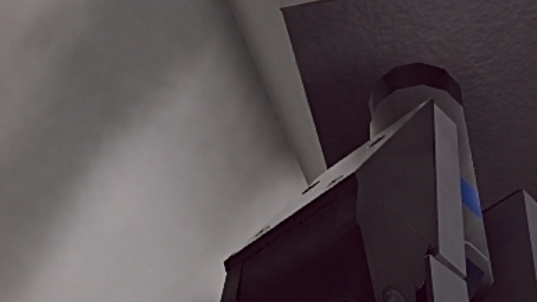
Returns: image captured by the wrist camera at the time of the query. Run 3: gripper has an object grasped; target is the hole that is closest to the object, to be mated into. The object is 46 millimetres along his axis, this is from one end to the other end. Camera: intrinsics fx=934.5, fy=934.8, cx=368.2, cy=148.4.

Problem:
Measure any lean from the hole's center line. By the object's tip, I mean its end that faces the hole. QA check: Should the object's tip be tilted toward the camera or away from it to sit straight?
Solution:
The tip should be tilted 3° away from the camera.
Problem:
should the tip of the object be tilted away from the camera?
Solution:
yes
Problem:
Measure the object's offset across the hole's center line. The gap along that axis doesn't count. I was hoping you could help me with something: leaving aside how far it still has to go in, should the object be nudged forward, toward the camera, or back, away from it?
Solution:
back
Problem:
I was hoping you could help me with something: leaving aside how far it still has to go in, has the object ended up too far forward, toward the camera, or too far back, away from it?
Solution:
forward
